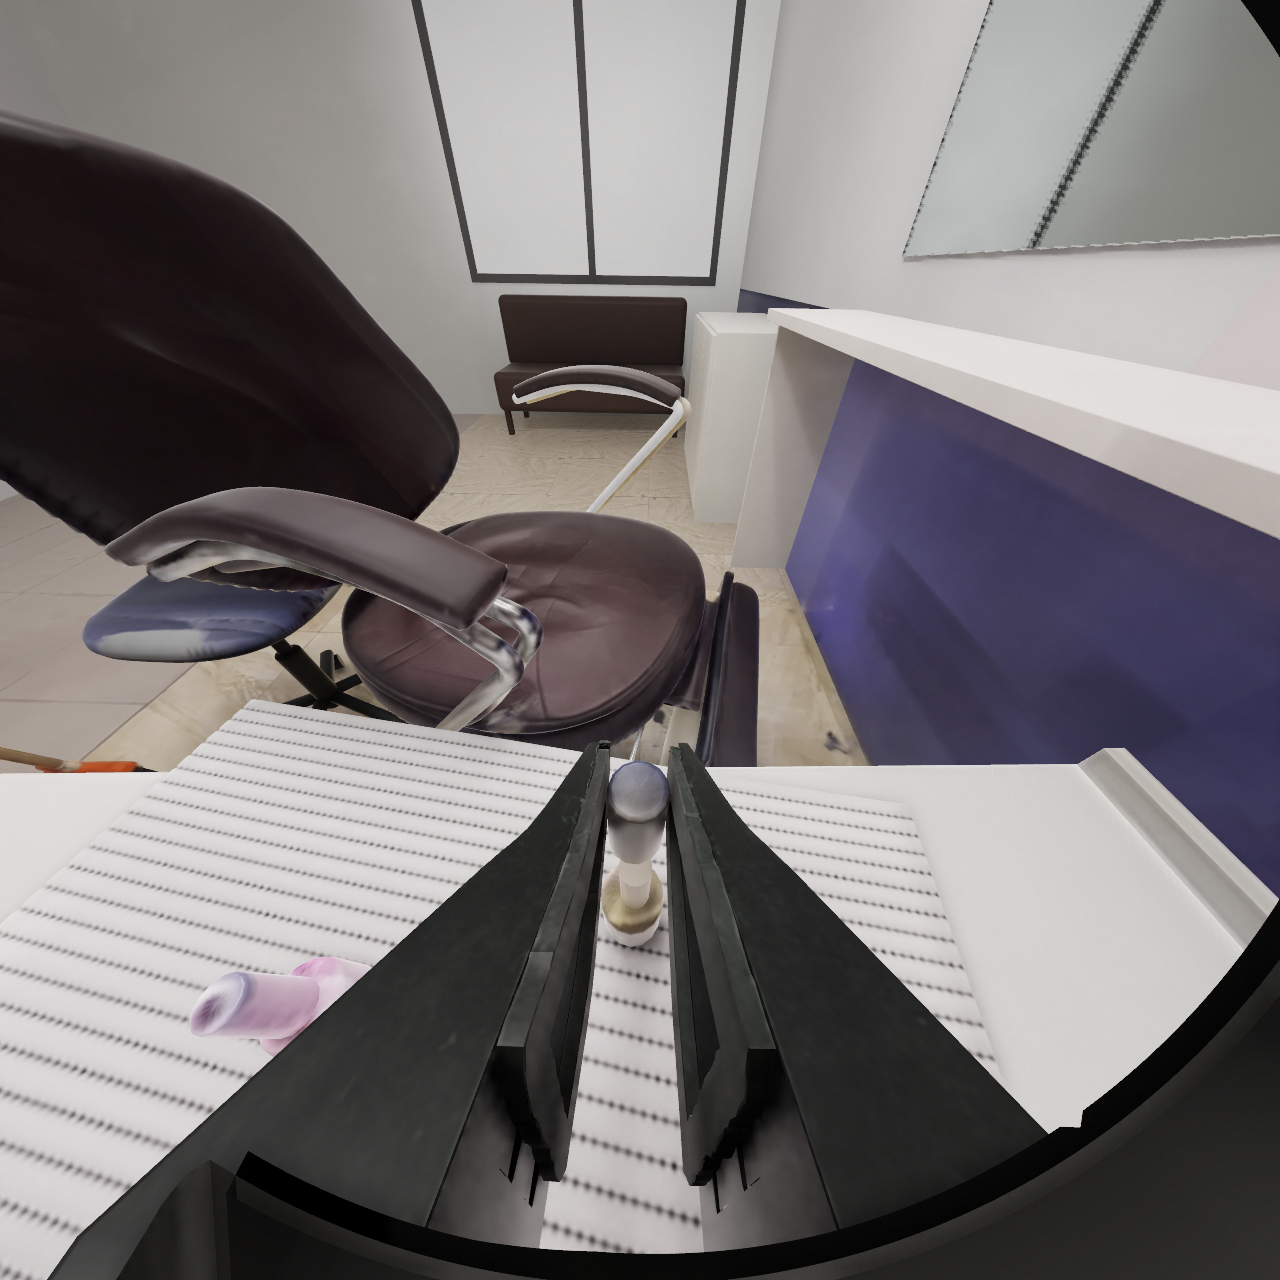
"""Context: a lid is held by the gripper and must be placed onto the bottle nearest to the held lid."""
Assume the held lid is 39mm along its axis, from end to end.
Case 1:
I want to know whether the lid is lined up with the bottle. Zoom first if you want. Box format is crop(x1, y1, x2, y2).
crop(570, 730, 750, 910)
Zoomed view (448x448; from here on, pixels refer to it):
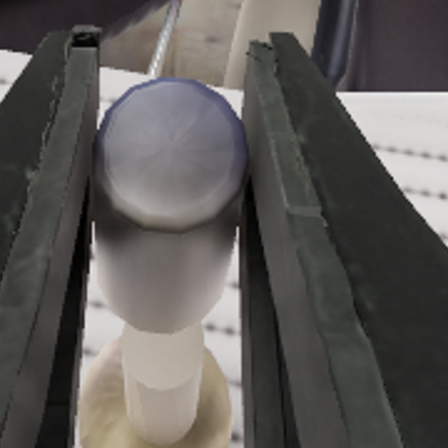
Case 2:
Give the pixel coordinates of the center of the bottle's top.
(163, 341)
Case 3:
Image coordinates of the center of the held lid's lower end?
(162, 262)
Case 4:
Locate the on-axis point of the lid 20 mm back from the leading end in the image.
(166, 210)
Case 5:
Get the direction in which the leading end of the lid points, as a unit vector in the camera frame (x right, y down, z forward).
[-0.03, 0.65, 0.76]
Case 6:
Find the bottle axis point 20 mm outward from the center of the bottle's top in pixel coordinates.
(163, 293)
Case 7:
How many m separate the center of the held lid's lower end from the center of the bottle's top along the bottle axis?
Unclear from nearly end-on: about 0.0290 to 0.0460 m. A side view would settle it.
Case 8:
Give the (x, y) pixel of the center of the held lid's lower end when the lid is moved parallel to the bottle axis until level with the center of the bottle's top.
(161, 343)
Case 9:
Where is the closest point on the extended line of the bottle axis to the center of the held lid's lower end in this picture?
(163, 259)
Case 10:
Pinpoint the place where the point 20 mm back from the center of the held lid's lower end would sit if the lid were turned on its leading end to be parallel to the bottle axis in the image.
(162, 192)
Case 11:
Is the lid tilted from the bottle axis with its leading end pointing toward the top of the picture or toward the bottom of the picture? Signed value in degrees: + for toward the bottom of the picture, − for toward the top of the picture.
-5
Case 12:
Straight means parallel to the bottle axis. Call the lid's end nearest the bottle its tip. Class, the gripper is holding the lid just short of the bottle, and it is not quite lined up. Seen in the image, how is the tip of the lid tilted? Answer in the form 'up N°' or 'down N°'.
up 5°
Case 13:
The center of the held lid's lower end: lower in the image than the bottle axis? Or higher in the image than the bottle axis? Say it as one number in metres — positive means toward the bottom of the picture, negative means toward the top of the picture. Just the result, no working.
0.0003
